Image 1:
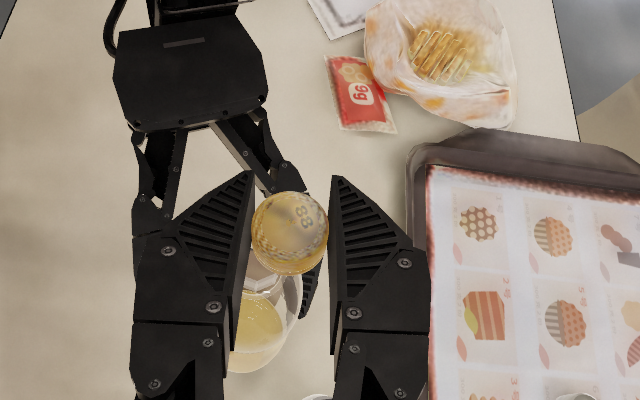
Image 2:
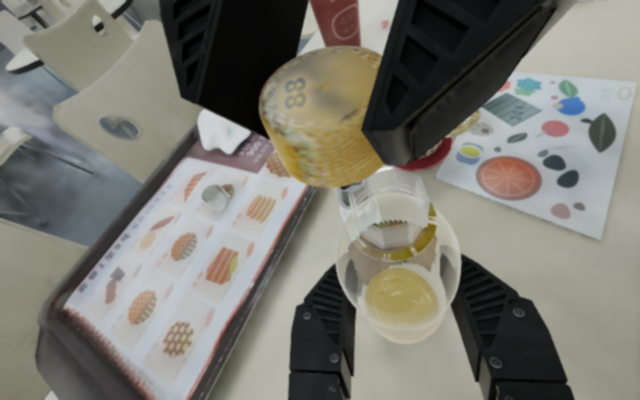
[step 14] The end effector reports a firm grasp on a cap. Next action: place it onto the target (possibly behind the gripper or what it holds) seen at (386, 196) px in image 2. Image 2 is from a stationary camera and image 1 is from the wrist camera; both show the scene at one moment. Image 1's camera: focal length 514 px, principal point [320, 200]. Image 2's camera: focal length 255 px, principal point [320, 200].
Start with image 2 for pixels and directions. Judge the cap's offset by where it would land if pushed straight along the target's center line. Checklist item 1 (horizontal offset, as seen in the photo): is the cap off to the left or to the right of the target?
Left
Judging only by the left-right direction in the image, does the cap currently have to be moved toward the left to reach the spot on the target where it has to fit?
No
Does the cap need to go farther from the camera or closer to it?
Closer to the camera, by 5.7 mm.
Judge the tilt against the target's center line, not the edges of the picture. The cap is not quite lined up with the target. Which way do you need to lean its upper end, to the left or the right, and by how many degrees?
To the left, 4.4°
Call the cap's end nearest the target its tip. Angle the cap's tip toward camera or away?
toward
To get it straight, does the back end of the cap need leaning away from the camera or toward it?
Away from the camera
